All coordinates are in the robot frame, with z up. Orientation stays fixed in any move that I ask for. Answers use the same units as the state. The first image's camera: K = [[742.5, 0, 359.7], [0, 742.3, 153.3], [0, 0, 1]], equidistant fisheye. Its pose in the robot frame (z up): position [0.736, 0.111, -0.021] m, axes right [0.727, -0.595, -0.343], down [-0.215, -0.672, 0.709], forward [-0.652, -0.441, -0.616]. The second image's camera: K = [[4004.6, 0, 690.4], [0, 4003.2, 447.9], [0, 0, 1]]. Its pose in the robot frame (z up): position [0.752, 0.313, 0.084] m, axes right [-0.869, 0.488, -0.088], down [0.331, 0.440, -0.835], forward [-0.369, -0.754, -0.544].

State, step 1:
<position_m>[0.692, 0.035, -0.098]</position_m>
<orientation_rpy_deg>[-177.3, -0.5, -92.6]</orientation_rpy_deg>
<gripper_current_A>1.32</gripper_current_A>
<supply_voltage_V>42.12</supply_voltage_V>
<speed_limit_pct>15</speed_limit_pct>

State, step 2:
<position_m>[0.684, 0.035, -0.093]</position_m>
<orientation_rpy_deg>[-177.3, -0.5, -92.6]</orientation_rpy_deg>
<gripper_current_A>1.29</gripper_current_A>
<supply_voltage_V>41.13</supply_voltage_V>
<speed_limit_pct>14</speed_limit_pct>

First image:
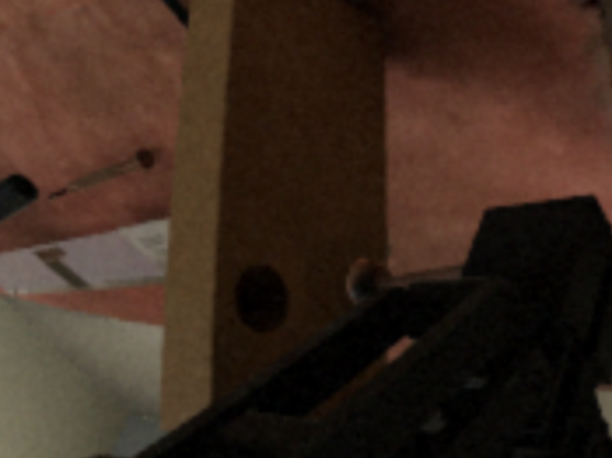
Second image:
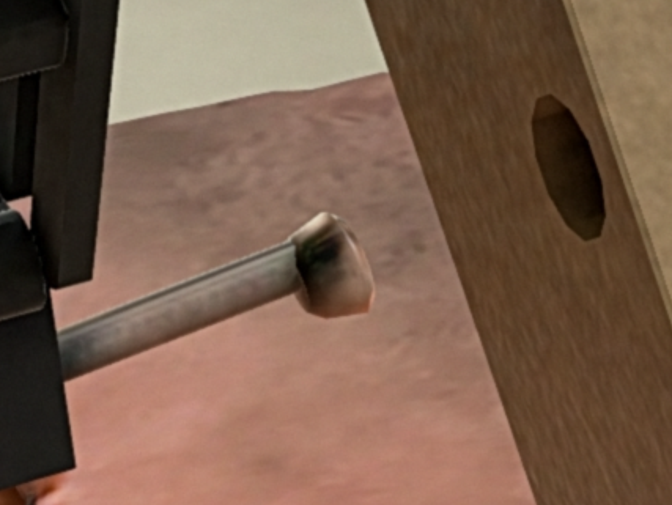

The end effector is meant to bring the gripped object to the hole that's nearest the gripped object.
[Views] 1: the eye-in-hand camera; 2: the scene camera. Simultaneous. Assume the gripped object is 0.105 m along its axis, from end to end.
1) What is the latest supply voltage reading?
41.13 V
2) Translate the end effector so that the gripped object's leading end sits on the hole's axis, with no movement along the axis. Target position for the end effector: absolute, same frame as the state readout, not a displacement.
[0.684, 0.041, -0.088]
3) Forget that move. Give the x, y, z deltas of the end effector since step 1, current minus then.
[-0.008, 0.000, 0.005]
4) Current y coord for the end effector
0.035 m
